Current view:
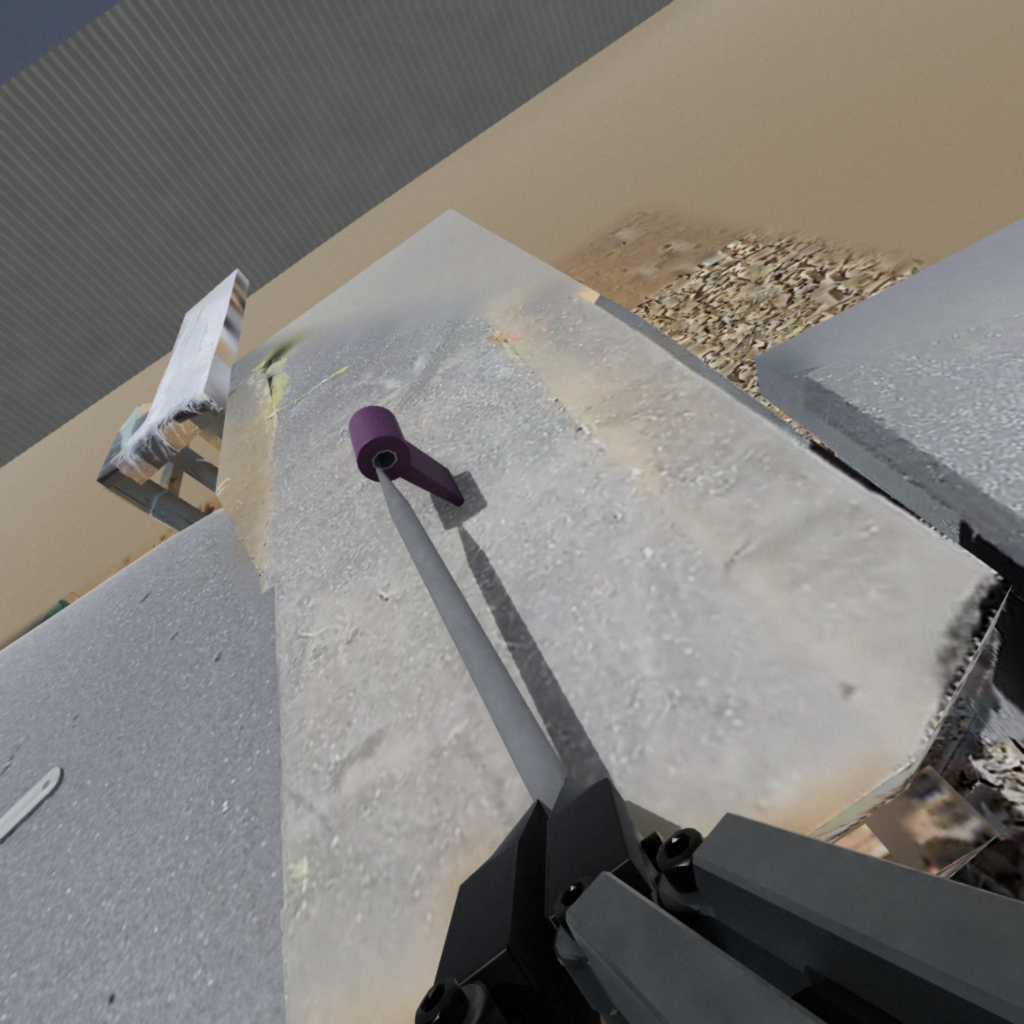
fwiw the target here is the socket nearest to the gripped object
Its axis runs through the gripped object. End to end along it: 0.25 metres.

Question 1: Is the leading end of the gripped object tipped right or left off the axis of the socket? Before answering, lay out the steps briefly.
Leading end at (378, 469)
50 mm back along its center line: (424, 555)
If it were straight, that would be at (403, 548)
The difference has a component of 17.8 px right
At about 3.16 px/mm, that's 17.8 / 3.16 = 5.6 mm
Its rear end leans asin(5.6 / 50) = 6° that way, so its leading end points left
Final answer: Left
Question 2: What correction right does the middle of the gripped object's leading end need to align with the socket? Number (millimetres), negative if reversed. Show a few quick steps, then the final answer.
Leading end at (378, 469), socket at (384, 459)
Gap along the axis ≈ 1.4 mm
Pushed straight in, it lands at (377, 467)
Its miss has a component of 8.9 px left
Scale that way ≈ 2.62 px/mm
Offset = 8.9 / 2.62 = 3.4 mm
Final answer: 3.4
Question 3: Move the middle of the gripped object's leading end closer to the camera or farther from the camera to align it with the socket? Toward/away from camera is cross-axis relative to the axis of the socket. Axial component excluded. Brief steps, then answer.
Leading end at (378, 469), socket at (384, 459)
Gap along the axis ≈ 1.4 mm
Pushed straight in, it lands at (377, 467)
Its miss has a component of 5.5 px farther from the camera
Scale that way ≈ 2.23 px/mm
Offset = 5.5 / 2.23 = 2.5 mm
Final answer: Closer
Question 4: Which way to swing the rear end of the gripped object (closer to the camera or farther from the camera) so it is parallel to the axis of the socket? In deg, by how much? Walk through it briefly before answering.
If it were straight, the gripped object would be seen about 31° from end-on
It's seen about 39° from end-on
Its rear end leans 39 - 31 = 8° farther from the camera, so its leading end points closer to the camera
Final answer: 8 degrees closer
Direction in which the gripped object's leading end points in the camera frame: [-0.47, -0.62, 0.64]
